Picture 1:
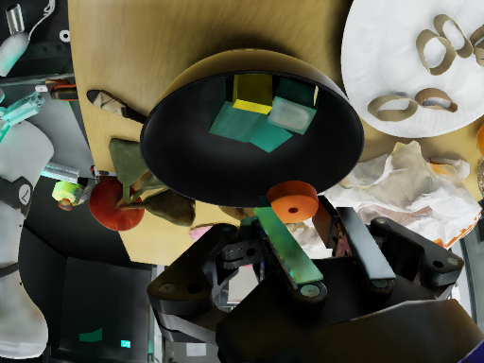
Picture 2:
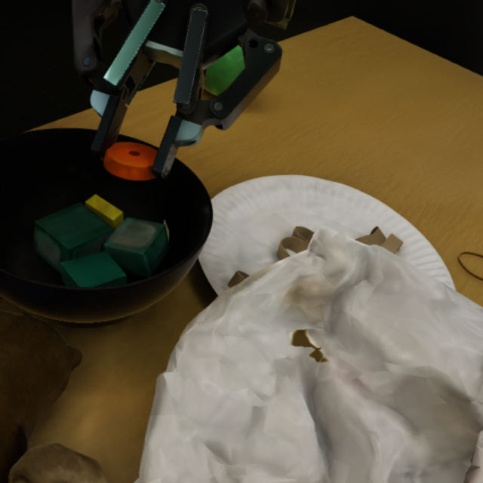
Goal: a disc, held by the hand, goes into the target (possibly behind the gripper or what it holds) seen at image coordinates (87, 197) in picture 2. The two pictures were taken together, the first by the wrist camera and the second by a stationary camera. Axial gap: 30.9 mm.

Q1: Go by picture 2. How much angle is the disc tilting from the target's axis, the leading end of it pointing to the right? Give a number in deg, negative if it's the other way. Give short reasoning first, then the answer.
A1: Leading end at [131, 168]
10 mm back along its center line: [133, 153]
If it were straight, that would be at [133, 155]
The difference has a component of 0.2 px to the right
At about 1.62 px/mm, that's 0.2 / 1.62 = 0.1 mm
Its back end leans asin(0.1 / 10) = 1° that way, so its leading end points to the left
Answer: -1
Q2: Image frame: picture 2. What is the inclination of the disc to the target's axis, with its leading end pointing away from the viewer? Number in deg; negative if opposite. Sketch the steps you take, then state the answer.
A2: If it were straight, the disc would be seen about 56° from end-on
It's seen about 65° from end-on
Its back end leans 65 - 56 = 9° away from the viewer, so its leading end points toward the viewer
Answer: -9
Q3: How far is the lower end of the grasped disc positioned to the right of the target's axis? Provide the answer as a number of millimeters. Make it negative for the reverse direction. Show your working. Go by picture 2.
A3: Leading end at [131, 168], target at [87, 197]
Gap along the axis ≈ 30.9 mm
Pushed straight in, it lands at [126, 205]
Its miss has a component of 39.7 px to the right
Scale that way ≈ 1.54 px/mm
Offset = 39.7 / 1.54 = 25.8 mm
Answer: 25.8
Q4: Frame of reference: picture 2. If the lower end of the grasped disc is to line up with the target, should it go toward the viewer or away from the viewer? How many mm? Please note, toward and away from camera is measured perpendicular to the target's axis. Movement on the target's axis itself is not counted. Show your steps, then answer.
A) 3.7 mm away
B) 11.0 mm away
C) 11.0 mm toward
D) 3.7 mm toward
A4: Picture 2: leading end at [131, 168], target at [87, 197]
Picture 1: leading end at [291, 196], target at [252, 163]
Let g be the gap along the axis, d the offset away from picture 2's camera, and s the offset to the right in picture 2
s ≈ 25.9 mm
In picture 2 it looks 21.3 mm out along the axis: 0.79 g + 0.61 d - 0.03 s = 21.3
In picture 1 it looks 23.7 mm out along the axis: 0.84 g - 0.52 d - 0.16 s = 23.7
Solving: g = 30.8 mm, d = -3.7 mm
Answer: A
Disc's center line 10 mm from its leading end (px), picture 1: [292, 208]
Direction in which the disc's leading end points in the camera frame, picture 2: [-0.23, 0.84, 0.50]
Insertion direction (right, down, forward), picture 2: [-0.24, 0.74, 0.63]
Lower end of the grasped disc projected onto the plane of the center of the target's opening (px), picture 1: [286, 159]
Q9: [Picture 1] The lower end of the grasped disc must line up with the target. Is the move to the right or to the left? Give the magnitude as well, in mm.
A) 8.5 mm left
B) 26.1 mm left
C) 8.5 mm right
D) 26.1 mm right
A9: B
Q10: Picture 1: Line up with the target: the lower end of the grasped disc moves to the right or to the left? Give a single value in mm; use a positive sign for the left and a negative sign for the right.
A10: 26.1
